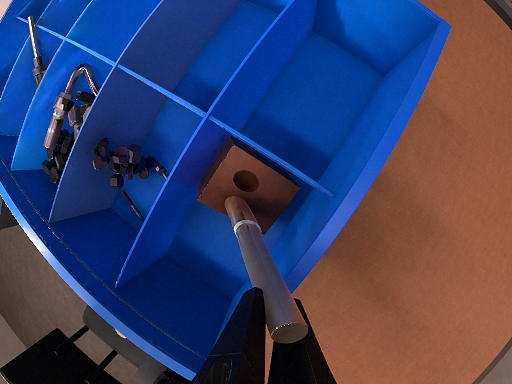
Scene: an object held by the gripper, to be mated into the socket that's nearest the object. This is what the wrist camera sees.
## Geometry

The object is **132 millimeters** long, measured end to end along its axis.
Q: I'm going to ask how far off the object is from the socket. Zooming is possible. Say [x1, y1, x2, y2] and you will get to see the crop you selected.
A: [180, 140, 300, 260]
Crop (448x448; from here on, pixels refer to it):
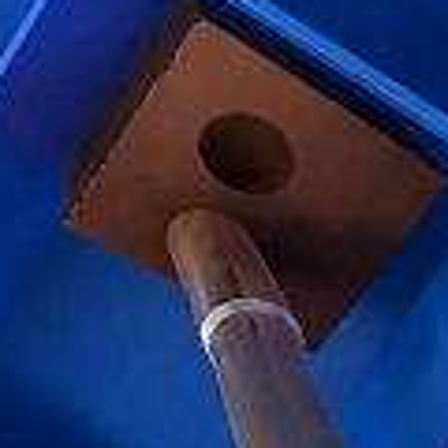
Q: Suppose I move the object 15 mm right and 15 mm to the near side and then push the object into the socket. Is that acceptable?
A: Not yet. Tilt the object's rear end 4 degrees left, pivoting on its leading end. Then make that move, and push it straight in.
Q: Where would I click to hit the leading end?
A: (209, 240)
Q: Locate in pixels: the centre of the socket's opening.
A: (248, 154)
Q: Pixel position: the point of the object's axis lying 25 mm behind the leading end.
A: (229, 291)
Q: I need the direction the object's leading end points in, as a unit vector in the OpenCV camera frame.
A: [-0.24, -0.37, 0.90]
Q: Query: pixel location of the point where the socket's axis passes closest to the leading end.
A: (252, 165)
